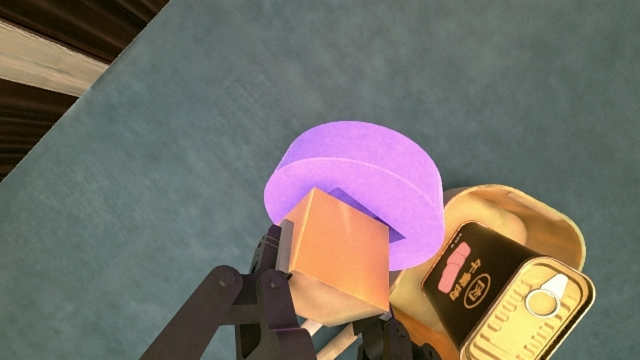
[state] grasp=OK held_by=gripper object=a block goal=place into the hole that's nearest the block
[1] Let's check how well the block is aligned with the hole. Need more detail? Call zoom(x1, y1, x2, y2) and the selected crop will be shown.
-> zoom(200, 90, 440, 330)
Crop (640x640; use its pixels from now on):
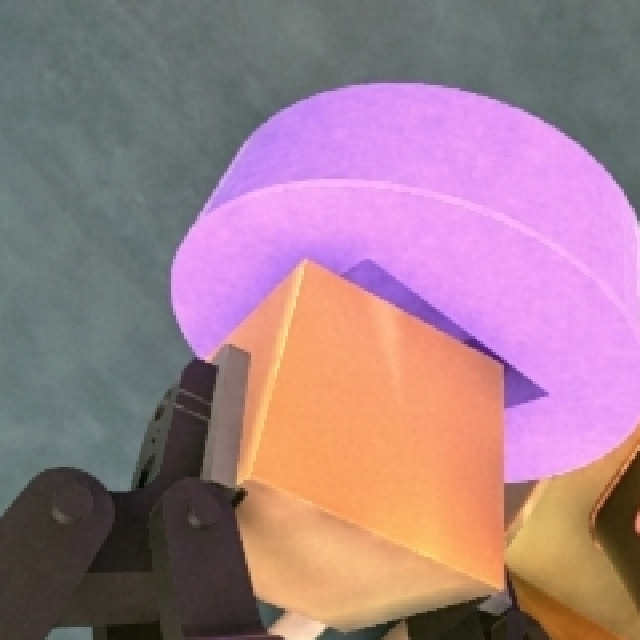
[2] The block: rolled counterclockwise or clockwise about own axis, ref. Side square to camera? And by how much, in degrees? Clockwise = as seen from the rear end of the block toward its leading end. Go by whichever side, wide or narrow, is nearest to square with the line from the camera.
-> clockwise, 29°
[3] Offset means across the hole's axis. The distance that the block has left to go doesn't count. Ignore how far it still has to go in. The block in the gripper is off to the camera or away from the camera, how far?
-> To the camera, 7.0 mm.
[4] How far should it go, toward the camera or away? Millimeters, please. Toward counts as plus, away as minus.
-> -7.0 mm
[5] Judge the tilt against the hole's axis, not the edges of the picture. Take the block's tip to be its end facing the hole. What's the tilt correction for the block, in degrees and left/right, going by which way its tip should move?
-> 8° right
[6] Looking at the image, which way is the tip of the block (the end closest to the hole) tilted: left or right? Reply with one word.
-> left
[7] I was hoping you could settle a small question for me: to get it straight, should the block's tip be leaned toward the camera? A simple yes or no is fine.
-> Yes
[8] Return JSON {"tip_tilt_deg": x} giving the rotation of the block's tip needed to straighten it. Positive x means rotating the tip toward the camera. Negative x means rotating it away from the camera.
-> {"tip_tilt_deg": 2}
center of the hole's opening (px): x=387, y=365
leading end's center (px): x=346, y=361
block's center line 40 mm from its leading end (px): x=321, y=529
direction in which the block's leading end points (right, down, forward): [0.15, -0.70, 0.70]
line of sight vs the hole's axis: 57°
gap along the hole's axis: 7.1 mm
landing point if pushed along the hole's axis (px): x=353, y=338
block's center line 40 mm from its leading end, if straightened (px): x=293, y=524
